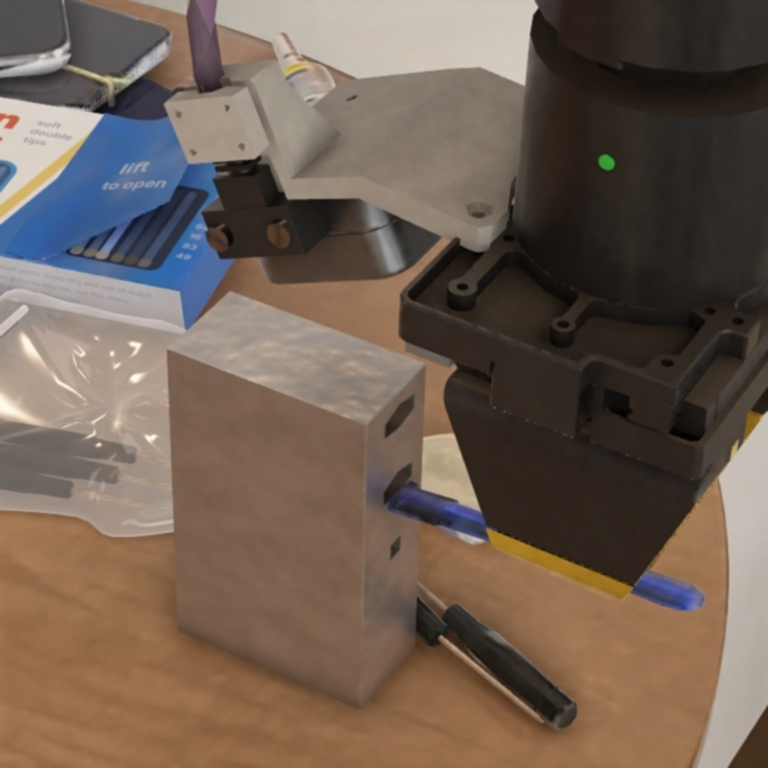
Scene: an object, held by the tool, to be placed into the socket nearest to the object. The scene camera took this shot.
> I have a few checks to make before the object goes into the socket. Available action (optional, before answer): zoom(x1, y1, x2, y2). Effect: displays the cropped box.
zoom(360, 430, 510, 580)
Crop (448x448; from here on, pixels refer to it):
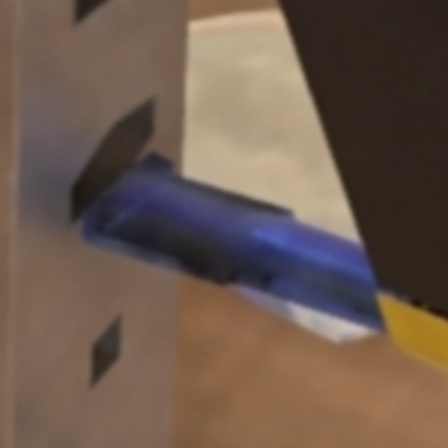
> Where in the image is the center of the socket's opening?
x=112, y=158
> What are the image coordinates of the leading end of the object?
x=115, y=195
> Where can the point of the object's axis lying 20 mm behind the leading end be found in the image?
x=332, y=270
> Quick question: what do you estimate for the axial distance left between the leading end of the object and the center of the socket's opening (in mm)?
1 mm
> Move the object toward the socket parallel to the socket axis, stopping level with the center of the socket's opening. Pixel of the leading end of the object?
x=106, y=191
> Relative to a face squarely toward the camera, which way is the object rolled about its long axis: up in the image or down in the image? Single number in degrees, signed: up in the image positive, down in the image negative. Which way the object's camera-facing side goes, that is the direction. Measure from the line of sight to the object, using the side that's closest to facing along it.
-36
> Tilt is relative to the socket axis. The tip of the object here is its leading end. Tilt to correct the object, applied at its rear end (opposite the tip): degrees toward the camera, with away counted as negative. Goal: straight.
-2°
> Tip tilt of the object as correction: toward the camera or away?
As correction, the tip should be tilted 2° toward the camera.
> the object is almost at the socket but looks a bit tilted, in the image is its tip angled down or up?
its tip is angled down.
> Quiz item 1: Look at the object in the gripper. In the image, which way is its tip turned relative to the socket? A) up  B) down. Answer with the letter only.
B
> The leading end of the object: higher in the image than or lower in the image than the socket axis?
Lower
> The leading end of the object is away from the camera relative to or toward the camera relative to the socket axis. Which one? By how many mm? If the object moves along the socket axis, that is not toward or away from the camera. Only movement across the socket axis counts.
Away, 1 mm
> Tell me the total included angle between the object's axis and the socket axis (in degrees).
3 degrees
